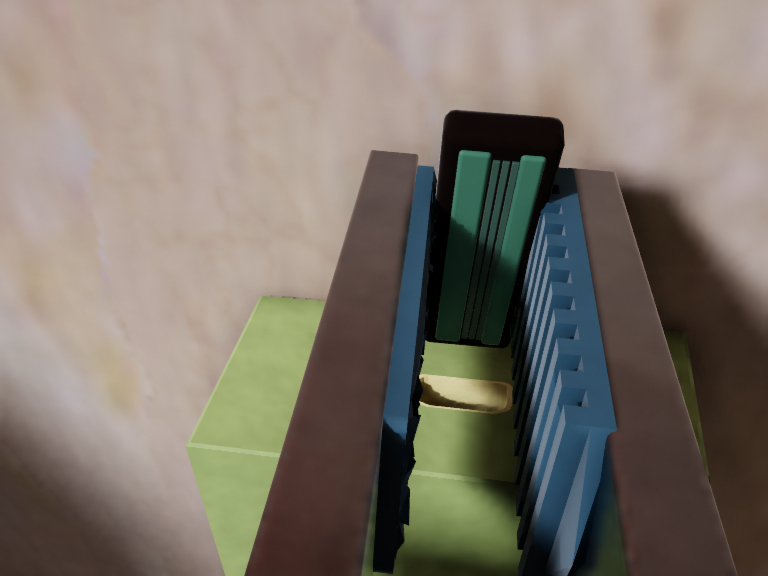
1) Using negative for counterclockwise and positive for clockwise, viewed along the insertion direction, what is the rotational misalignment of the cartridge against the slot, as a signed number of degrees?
-5°

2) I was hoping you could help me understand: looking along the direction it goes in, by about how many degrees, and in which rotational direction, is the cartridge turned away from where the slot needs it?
5° counterclockwise

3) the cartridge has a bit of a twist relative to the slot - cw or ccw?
ccw

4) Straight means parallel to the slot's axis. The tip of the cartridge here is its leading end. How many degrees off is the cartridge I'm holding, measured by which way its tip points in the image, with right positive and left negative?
-5°

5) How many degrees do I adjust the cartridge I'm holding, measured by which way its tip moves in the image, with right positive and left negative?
5°

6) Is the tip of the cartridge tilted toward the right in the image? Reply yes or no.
no

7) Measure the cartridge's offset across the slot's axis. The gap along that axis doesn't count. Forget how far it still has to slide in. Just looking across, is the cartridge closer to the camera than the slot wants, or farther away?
farther away

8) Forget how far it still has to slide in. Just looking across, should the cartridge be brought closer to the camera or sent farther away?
closer

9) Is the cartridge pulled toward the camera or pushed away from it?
pushed

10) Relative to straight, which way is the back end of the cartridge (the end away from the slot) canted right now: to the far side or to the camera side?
Camera side
